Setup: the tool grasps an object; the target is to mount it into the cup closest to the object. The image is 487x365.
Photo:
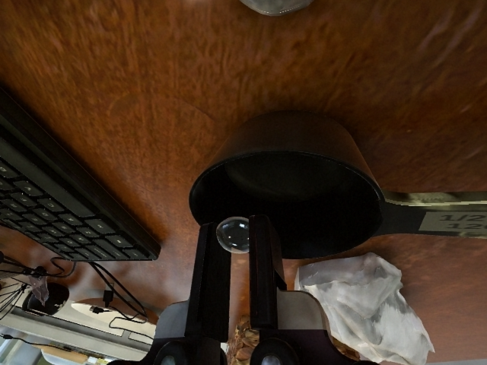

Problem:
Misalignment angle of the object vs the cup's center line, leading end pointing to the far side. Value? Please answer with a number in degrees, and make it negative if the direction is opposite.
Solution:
10
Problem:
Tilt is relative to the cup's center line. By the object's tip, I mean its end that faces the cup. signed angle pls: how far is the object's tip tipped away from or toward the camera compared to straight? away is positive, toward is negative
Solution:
+10°
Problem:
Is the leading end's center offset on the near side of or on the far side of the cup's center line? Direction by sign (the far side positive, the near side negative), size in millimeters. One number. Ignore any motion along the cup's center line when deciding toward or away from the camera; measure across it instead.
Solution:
-4.1
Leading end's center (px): (239, 228)
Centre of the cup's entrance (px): (275, 218)
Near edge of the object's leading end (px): (240, 214)
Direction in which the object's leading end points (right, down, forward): [0.09, -0.62, 0.78]
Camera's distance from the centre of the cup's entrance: 10.7 cm
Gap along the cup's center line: 11.2 mm
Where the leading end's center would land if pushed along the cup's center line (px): (244, 206)
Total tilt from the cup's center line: 11 degrees
